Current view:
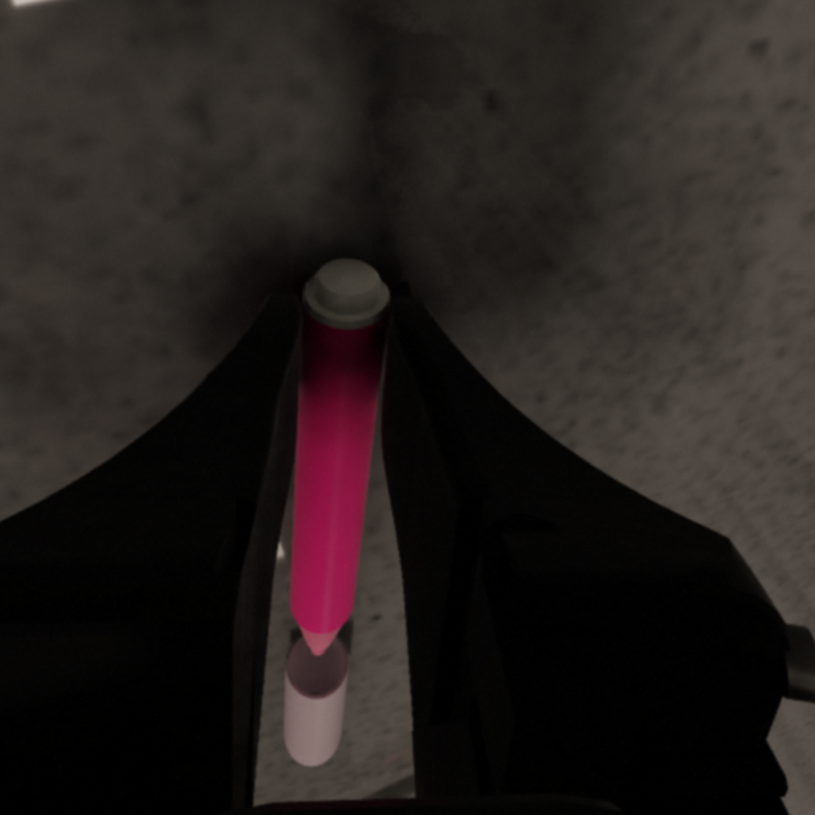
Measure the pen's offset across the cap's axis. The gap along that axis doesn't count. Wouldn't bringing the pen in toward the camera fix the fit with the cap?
Yes
